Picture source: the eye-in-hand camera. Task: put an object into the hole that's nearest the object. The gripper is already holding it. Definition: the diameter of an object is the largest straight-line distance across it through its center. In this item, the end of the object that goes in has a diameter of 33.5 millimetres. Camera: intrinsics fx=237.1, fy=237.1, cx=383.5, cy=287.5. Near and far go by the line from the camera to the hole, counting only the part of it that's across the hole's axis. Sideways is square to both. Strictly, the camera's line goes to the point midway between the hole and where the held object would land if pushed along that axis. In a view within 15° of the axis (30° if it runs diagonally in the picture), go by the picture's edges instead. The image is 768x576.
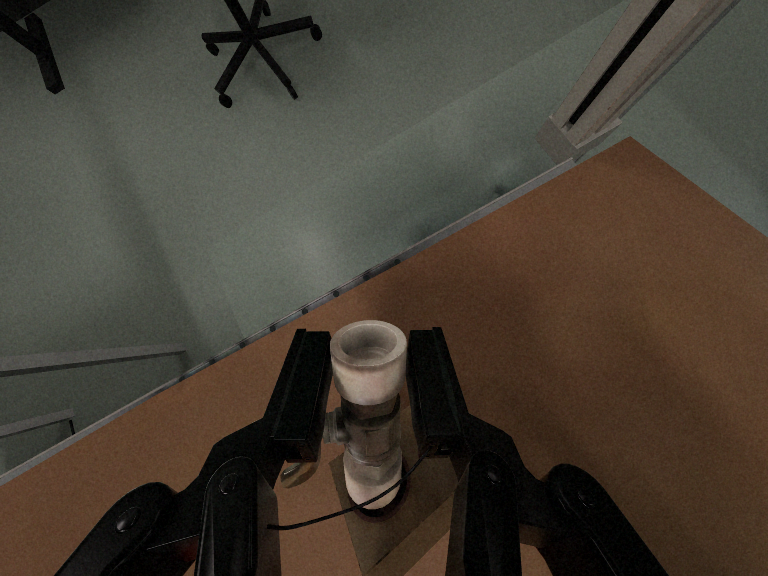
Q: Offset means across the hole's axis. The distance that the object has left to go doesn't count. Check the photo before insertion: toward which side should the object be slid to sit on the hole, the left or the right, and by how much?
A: The right, 1.5 mm
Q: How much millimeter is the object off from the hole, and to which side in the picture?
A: 1.5 mm to the left
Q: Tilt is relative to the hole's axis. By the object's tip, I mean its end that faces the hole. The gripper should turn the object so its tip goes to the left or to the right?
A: So the tip goes to the right.
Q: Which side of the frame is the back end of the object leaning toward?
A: Right
